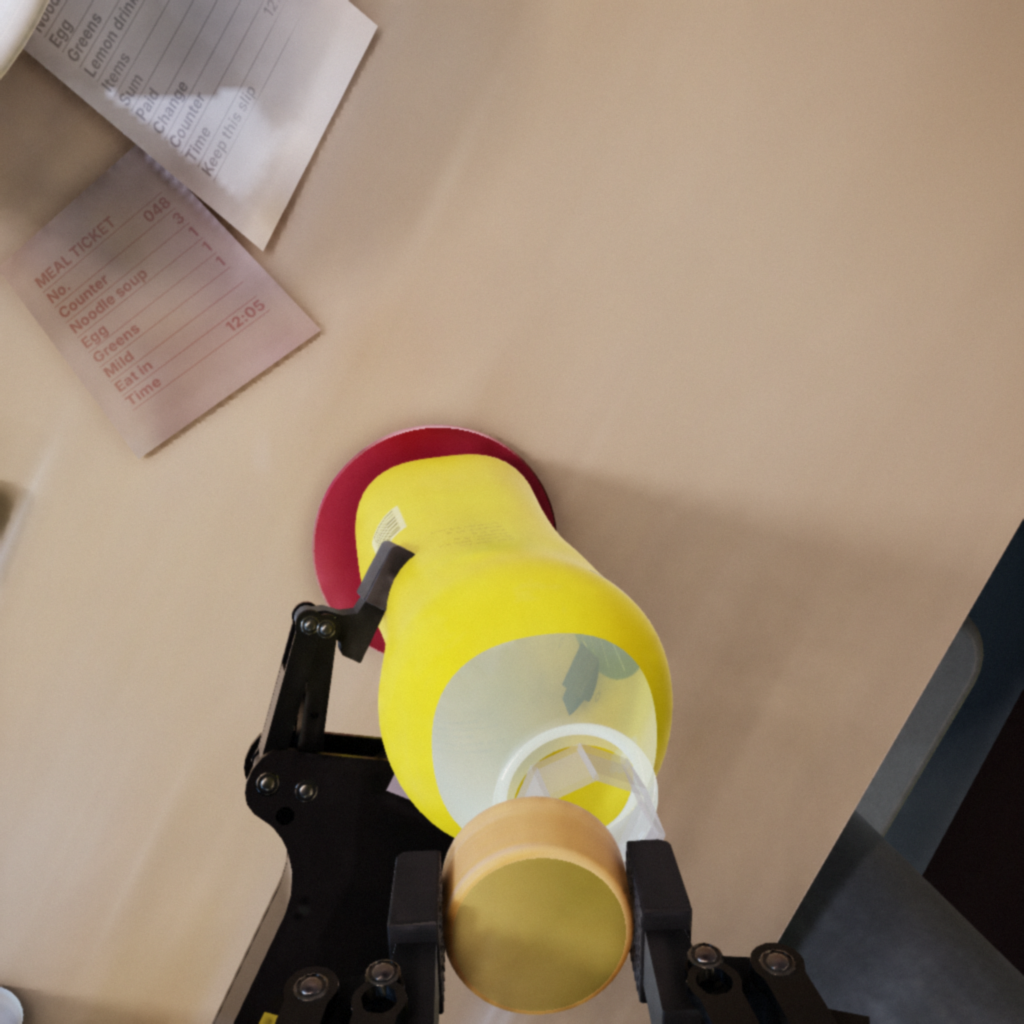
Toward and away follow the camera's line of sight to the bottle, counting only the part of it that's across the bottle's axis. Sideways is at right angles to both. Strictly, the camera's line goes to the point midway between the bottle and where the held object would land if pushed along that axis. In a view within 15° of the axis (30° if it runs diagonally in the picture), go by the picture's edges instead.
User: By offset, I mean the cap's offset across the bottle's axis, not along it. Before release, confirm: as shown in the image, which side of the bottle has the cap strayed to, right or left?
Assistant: Left
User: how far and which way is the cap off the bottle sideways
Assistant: 12.5 mm left
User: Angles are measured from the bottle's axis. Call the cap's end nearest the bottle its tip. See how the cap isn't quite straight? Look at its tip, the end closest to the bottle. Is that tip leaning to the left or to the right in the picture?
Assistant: Right
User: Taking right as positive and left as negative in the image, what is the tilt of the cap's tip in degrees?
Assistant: 8°
